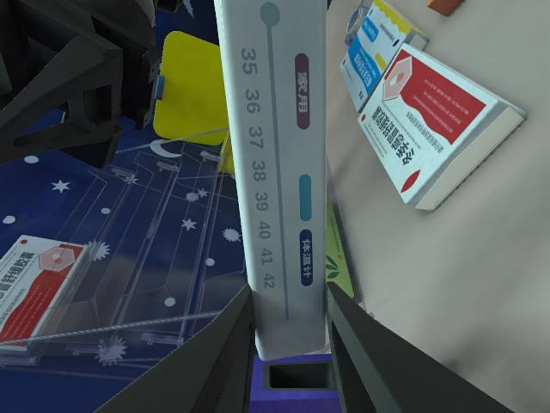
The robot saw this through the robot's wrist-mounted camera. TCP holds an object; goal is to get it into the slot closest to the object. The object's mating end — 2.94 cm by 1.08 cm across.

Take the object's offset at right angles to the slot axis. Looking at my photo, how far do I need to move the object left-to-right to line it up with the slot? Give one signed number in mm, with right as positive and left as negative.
+3.4 mm
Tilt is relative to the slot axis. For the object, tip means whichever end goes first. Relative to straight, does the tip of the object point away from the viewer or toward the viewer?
toward
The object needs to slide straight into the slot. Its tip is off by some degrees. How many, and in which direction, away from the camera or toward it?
10 degrees, toward the camera.
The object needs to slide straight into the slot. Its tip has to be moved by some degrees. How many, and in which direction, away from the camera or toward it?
10 degrees, away from the camera.
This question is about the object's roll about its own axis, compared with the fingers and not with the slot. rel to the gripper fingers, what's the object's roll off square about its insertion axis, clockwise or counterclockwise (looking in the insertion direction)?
counterclockwise
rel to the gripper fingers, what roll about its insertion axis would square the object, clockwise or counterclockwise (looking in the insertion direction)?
clockwise
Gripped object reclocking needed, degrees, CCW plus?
-15°
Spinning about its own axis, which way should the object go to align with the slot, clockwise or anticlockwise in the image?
It should go clockwise.
